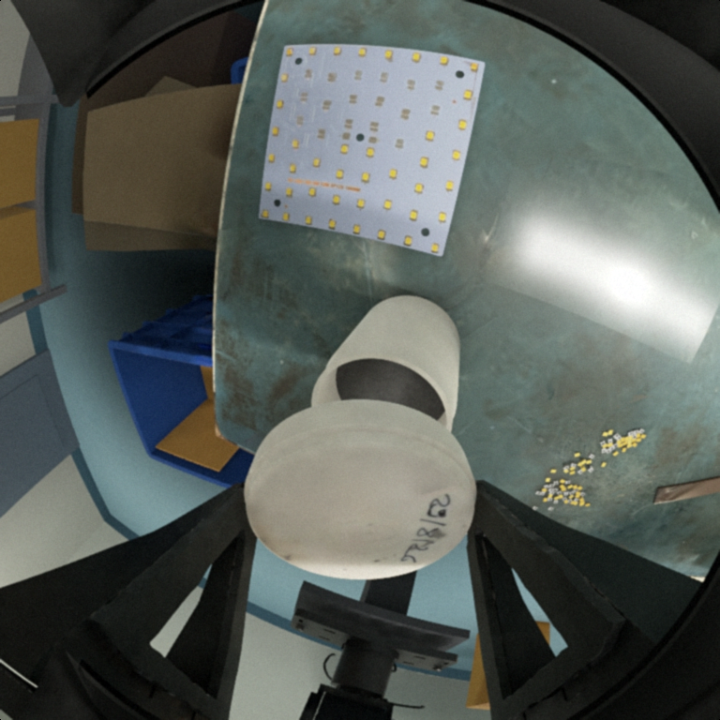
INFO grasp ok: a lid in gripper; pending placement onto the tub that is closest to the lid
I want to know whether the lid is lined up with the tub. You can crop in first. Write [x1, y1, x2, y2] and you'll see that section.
[190, 280, 500, 590]
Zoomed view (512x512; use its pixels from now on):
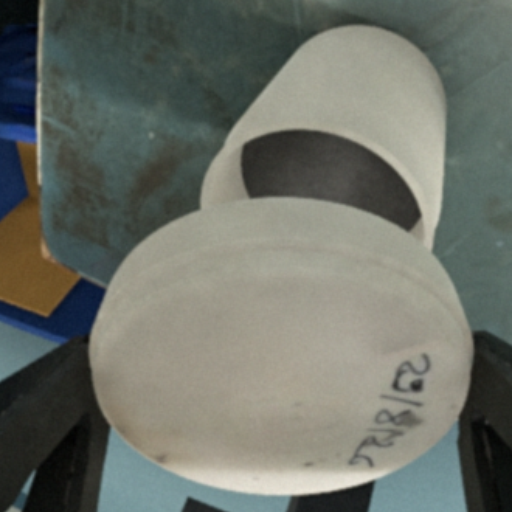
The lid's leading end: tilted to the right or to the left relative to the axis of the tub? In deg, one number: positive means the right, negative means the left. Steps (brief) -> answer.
Leading end at [281, 341]
10 mm back along its center line: [281, 385]
If it were straight, that would be at [264, 384]
The difference has a component of 16.1 px to the right
At about 6.12 px/mm, that's 16.1 / 6.12 = 2.6 mm
Its back end leans asin(2.6 / 10) = 15° that way, so its leading end points to the left
Answer: -15
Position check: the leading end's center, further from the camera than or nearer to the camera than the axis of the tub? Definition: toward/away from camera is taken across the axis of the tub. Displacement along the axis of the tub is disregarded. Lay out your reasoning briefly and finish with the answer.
Leading end at [281, 341], tub at [312, 229]
Gap along the axis ≈ 33.6 mm
Pushed straight on, it lands at [324, 231]
Its miss has a component of 2.6 px nearer to the camera
Scale that way ≈ 3.55 px/mm
Offset = 2.6 / 3.55 = 0.7 mm
Answer: nearer
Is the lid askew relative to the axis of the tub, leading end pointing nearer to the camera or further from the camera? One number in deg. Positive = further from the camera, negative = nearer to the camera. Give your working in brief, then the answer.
Leading end at [281, 341]
10 mm back along its center line: [281, 385]
If it were straight, that would be at [264, 384]
The difference has a component of 2.6 px nearer to the camera
At about 3.49 px/mm, that's 2.6 / 3.49 = 0.7 mm
Its back end leans asin(0.7 / 10) = 4° that way, so its leading end points further from the camera
Answer: 4
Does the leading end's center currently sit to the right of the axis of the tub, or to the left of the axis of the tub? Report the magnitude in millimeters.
2.6 mm right
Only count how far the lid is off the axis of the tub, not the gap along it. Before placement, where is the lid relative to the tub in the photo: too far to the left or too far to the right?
It's too far to the right.
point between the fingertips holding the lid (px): [281, 369]
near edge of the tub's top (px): [350, 129]
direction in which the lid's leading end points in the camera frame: [0.01, -0.46, 0.89]
